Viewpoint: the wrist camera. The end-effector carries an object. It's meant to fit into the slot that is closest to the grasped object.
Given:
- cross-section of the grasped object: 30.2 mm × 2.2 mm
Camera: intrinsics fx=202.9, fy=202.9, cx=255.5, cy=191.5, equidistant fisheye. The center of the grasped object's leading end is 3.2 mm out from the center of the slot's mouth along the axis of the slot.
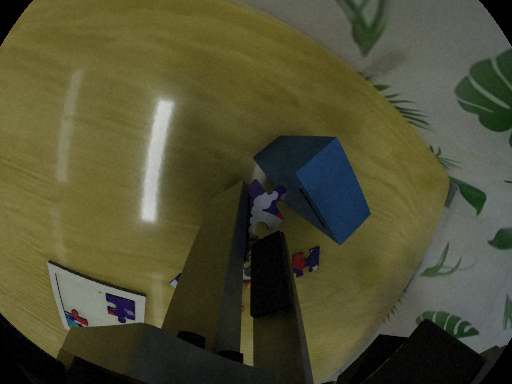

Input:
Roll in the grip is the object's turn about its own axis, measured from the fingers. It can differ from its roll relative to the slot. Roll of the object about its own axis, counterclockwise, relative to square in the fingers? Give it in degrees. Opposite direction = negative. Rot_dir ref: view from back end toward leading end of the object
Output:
0
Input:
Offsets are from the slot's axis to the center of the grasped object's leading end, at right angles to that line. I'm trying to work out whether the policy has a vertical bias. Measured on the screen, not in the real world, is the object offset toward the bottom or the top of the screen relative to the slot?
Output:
Top
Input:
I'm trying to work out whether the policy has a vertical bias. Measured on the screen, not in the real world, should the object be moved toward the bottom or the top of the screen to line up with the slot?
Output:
Bottom
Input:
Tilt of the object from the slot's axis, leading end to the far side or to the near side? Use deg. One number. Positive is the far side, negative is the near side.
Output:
5
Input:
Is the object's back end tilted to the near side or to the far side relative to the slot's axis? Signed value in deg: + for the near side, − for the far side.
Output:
5
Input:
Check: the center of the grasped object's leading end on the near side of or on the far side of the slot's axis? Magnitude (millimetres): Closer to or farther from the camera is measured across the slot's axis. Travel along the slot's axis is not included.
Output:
Unclear from this view: probably between 4.0 mm to the near side and 6.0 mm to the far side. A closer look or another angle would help.
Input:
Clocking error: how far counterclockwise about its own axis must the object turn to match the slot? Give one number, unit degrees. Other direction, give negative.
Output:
2
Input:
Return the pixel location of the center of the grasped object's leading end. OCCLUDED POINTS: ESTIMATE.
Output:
(284, 187)
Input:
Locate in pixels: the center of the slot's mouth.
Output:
(313, 209)
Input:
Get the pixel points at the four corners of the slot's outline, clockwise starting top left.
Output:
(297, 186), (301, 188), (326, 228), (322, 226)
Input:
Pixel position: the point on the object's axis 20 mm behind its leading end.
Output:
(258, 210)
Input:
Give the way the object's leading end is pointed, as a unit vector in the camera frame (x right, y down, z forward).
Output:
[0.76, -0.64, 0.14]
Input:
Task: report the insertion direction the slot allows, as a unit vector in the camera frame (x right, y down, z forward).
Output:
[0.76, -0.64, 0.06]
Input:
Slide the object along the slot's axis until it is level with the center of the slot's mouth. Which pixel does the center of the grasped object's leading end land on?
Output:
(289, 184)
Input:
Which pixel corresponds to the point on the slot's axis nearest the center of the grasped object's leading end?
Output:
(308, 213)
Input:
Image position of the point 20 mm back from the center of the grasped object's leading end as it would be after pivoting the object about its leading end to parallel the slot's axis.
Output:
(257, 210)
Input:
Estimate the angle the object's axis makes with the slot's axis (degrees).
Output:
5°
